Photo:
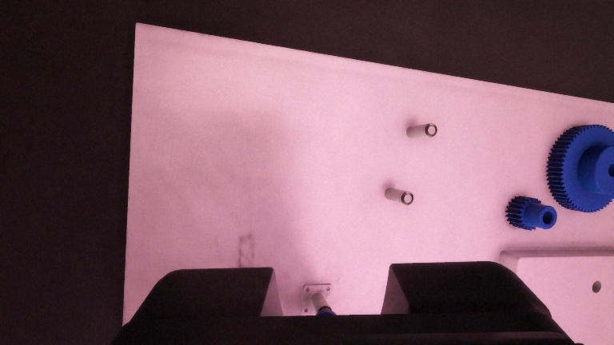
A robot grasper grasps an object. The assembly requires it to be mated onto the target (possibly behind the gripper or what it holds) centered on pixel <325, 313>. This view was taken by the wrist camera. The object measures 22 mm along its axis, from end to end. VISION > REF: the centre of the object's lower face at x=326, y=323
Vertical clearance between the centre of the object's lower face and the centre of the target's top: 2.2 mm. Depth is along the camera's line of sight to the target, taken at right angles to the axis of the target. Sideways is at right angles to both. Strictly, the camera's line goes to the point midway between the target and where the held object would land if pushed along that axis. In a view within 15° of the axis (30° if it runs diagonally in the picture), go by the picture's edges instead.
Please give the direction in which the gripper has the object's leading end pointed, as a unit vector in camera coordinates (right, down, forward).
[0.04, 0.07, 1.00]

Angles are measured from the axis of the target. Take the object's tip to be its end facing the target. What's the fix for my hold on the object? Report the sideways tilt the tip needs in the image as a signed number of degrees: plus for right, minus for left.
-10.2°

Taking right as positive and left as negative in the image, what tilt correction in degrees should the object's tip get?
-10.2°

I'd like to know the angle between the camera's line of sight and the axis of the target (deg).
34.6°

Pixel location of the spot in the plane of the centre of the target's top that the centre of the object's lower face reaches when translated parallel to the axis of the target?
x=325, y=320

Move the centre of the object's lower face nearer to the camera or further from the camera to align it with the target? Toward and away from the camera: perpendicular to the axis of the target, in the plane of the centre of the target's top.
nearer

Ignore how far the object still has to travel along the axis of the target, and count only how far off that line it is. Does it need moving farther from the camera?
No.

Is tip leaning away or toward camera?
away

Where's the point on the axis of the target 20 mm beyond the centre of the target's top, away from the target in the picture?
x=338, y=337
